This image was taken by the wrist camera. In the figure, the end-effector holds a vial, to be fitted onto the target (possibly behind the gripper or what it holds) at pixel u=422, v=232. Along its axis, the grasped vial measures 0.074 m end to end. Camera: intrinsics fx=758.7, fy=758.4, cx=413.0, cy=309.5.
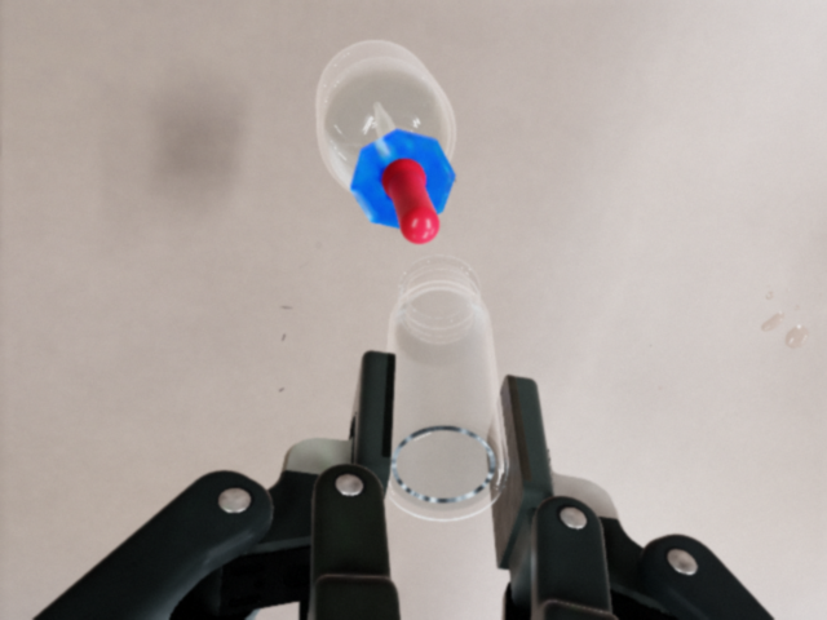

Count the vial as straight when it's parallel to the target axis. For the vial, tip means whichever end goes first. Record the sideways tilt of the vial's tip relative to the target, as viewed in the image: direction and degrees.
Right, 9.0°

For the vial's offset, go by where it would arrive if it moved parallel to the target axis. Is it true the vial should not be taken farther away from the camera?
Yes
